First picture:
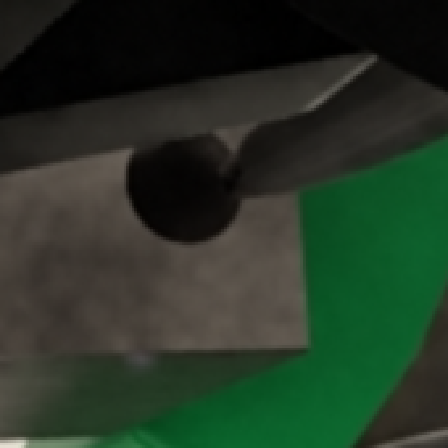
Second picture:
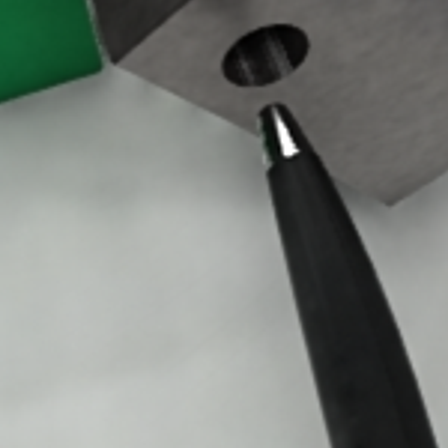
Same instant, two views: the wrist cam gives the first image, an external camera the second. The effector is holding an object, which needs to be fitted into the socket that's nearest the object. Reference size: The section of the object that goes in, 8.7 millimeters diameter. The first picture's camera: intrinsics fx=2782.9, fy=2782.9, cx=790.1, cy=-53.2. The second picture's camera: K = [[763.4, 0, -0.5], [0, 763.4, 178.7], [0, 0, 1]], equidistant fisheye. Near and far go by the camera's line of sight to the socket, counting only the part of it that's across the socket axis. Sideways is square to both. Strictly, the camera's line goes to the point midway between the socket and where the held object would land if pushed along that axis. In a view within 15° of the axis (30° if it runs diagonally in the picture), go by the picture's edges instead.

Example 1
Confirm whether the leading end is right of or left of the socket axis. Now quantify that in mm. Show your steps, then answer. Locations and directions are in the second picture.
Leading end at (271, 110), socket at (266, 56)
Gap along the axis ≈ 6.8 mm
Pushed straight in, it lands at (250, 59)
Its miss has a component of 15.6 px left
Scale that way ≈ 9.38 px/mm
Offset = 15.6 / 9.38 = 1.7 mm
Final answer: Left, 1.7 mm
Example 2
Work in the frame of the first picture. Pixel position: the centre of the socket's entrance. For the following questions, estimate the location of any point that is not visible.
(185, 183)
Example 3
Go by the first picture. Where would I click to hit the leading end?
(235, 179)
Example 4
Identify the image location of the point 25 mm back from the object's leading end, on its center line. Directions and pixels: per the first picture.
(377, 104)
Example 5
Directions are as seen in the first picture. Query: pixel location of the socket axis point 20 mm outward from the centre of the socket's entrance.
(290, 121)
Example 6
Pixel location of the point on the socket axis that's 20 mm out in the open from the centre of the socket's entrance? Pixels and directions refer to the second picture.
(332, 221)
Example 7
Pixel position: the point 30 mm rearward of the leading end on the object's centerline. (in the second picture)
(369, 399)
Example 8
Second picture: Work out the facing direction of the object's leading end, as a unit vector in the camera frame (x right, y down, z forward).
[-0.11, -0.82, 0.56]
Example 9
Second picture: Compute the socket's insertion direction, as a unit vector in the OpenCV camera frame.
[-0.12, -0.83, 0.55]
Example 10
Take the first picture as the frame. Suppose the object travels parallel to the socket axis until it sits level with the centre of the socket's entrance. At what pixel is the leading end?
(201, 198)
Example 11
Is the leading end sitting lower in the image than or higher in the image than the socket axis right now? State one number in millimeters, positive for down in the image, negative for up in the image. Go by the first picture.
1.7
